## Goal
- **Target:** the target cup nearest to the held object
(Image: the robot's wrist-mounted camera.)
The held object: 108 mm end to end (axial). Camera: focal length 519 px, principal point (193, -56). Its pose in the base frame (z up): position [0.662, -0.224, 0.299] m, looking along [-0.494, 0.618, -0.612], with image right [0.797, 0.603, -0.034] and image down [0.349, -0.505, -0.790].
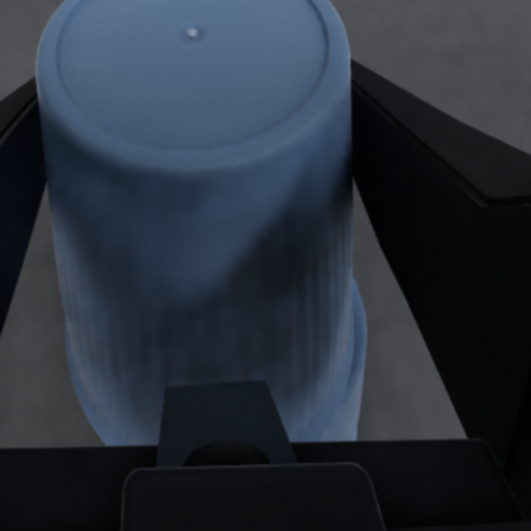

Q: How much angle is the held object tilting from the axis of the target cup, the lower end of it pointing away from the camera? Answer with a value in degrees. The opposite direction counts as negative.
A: -4

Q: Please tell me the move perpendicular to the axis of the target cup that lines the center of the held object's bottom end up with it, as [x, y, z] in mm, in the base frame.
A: [15.8, 12.9, 0.0]

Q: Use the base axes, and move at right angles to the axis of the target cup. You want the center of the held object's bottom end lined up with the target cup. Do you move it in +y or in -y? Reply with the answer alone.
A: +y

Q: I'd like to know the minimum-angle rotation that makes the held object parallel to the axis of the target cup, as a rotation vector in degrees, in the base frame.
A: [3, 3, 0]

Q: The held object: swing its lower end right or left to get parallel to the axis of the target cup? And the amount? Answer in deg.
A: Left, 1 degree

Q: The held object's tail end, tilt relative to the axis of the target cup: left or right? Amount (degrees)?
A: Left, 1 degree

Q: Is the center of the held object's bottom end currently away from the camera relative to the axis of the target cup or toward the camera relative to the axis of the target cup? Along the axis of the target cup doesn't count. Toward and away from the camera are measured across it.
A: Toward

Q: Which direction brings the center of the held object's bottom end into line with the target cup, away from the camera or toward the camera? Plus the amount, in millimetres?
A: Away, 3.6 mm
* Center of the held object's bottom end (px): (208, 295)
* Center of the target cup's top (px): (273, 306)
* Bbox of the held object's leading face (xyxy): [66, 167, 352, 495]
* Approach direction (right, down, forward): [0.03, 0.79, 0.61]
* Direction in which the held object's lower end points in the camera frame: [0.04, 0.83, 0.56]
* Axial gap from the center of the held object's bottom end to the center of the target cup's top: 12.0 mm
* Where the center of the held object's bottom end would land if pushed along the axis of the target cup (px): (208, 309)
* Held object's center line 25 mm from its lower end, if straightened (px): (206, 260)
